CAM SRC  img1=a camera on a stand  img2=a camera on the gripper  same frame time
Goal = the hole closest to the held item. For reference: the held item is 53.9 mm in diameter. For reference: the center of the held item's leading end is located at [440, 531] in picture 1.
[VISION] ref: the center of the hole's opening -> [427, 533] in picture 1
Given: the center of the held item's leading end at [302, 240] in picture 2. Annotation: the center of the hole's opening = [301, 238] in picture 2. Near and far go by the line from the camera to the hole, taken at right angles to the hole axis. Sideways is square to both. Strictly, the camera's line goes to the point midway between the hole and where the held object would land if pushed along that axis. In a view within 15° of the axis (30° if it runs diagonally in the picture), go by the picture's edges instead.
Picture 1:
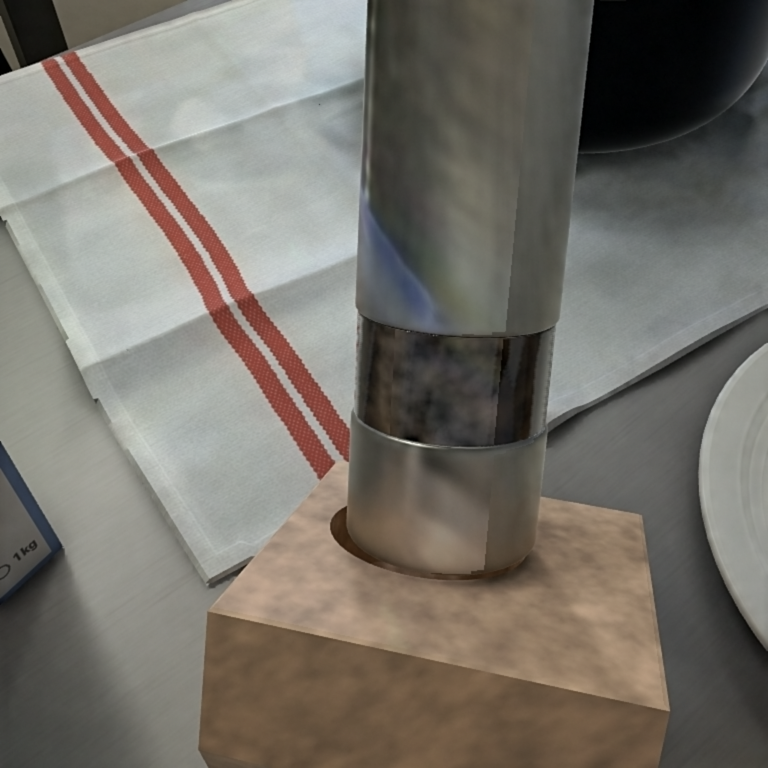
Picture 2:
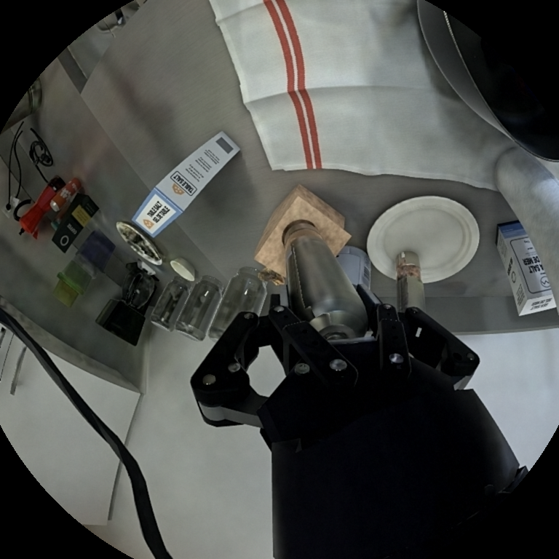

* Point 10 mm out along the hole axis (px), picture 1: [432, 501]
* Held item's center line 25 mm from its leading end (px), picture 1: [446, 449]
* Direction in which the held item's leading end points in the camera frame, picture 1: [-0.05, 0.95, 0.30]
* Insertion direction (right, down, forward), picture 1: [-0.11, 0.96, 0.25]
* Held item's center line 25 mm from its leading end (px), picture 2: [304, 246]
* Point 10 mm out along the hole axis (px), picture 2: [302, 240]
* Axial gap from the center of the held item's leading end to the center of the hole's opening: 2.1 mm
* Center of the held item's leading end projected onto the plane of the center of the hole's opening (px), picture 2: [302, 240]
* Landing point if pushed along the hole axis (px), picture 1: [439, 538]
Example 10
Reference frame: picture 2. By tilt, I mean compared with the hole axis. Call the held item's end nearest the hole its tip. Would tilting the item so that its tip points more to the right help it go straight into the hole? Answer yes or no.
no
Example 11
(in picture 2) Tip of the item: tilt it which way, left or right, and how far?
4° to the left
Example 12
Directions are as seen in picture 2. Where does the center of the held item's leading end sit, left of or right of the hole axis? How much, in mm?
0.1 mm right
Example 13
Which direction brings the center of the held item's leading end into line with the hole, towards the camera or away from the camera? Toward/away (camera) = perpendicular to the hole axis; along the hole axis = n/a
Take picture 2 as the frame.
Towards
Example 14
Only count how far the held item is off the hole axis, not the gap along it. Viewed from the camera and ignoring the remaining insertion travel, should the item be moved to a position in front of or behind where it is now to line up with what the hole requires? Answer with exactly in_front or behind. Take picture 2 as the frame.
in_front
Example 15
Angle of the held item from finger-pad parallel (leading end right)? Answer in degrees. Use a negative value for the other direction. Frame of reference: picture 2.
1
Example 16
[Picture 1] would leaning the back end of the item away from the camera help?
yes
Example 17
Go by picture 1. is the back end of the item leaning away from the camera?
no
